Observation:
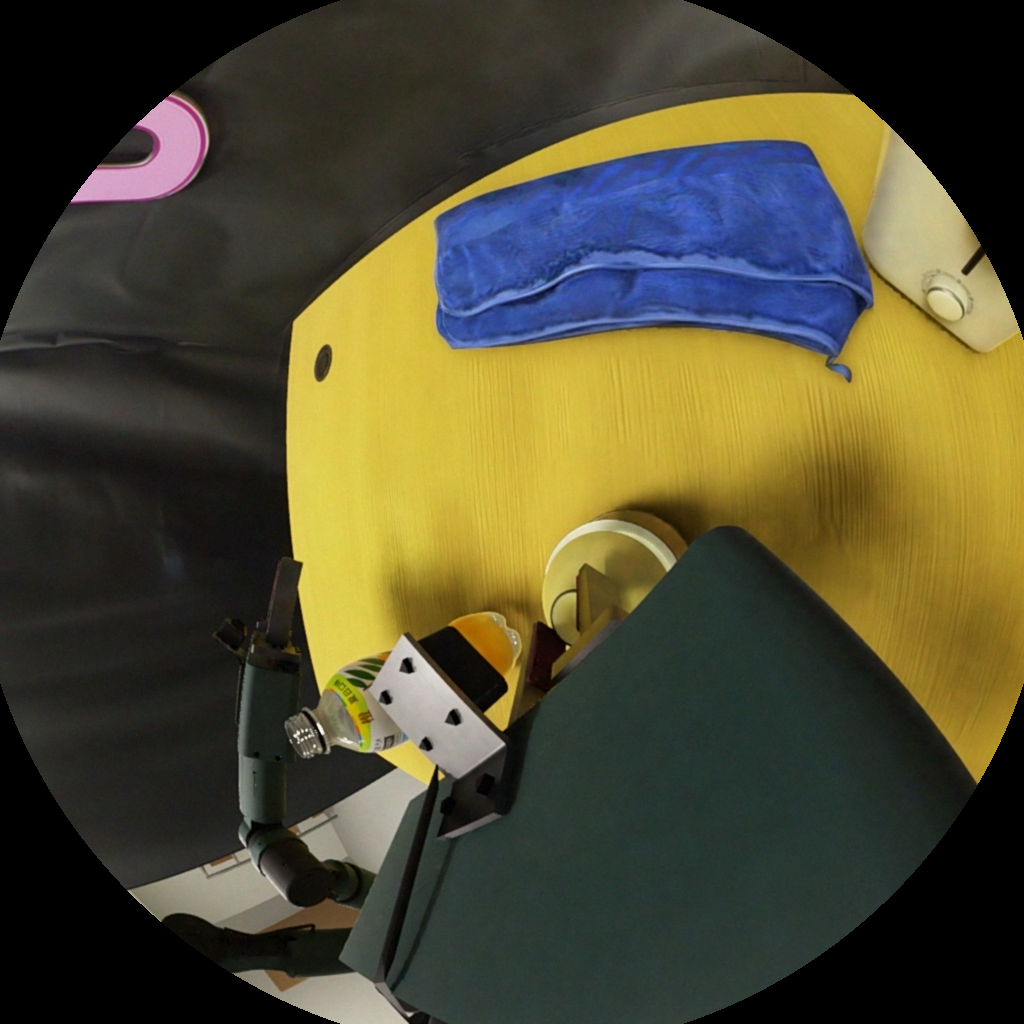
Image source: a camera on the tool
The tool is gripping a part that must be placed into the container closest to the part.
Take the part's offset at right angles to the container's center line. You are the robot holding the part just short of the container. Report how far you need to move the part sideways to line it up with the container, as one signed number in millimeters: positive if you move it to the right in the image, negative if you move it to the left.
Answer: -6.0 mm
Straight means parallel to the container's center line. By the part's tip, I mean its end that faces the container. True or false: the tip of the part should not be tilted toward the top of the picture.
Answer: False
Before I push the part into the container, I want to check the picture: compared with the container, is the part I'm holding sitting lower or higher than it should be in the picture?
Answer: higher
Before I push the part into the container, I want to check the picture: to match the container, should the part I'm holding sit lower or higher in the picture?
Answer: lower
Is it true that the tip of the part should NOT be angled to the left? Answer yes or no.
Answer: no
